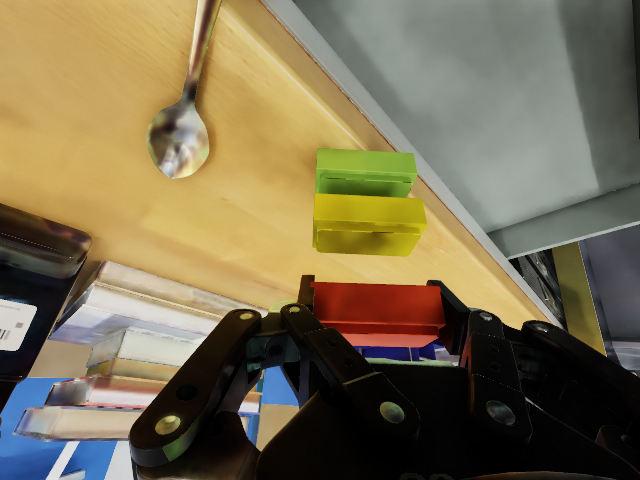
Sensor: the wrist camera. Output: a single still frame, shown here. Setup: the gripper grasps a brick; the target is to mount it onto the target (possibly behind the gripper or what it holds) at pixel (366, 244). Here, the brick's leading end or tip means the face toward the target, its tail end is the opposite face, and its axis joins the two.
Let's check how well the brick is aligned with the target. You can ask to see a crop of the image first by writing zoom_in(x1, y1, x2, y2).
zoom_in(280, 180, 470, 370)
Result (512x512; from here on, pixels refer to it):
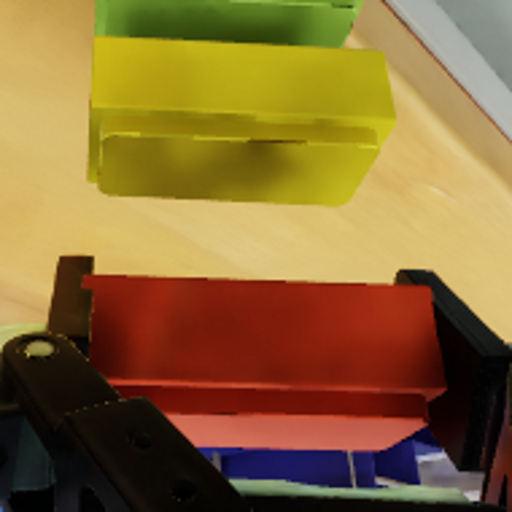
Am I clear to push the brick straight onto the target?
Yes. It's lined up and straight, so guide it straight on.
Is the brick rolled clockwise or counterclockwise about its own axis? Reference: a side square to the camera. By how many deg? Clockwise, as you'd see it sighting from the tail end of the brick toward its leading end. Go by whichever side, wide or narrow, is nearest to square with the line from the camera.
Clockwise, 12°
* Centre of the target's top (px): (232, 173)
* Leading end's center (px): (241, 309)
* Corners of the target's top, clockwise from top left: (100, 132), (386, 146), (347, 208), (96, 196)
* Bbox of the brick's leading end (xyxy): [79, 272, 431, 339]
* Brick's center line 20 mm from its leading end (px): (249, 411)
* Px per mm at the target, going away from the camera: 2.3
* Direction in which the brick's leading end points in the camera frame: [0.02, -0.86, 0.51]
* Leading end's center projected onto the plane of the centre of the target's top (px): (233, 172)
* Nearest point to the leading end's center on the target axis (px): (240, 309)
